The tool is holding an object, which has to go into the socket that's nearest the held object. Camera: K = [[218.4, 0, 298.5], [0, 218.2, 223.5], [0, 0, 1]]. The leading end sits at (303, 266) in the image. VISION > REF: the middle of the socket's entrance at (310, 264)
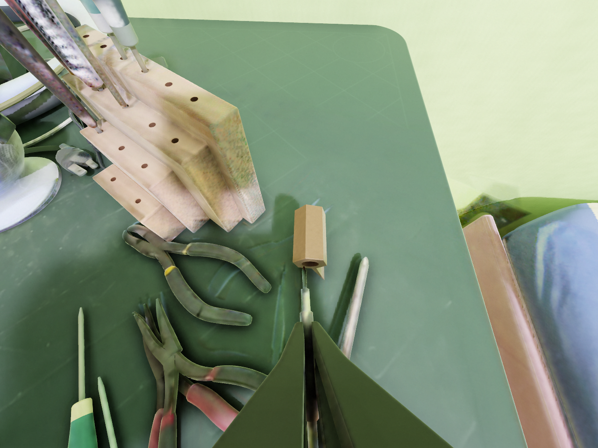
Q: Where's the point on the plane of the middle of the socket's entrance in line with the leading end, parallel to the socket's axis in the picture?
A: (303, 265)

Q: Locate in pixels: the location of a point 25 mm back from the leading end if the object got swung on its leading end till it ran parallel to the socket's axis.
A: (303, 317)

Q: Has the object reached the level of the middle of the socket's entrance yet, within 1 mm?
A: Yes

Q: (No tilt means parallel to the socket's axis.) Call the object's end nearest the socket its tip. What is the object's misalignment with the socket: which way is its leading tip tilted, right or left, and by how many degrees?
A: Left, 4 degrees

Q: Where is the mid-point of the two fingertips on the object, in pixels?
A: (307, 332)

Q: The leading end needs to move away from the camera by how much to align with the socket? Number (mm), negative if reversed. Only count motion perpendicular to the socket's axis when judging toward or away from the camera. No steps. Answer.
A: -3.3

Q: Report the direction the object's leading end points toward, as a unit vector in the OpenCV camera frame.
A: [-0.04, -0.88, 0.48]

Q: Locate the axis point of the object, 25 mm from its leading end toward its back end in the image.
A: (306, 316)

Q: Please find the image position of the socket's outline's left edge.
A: (301, 263)
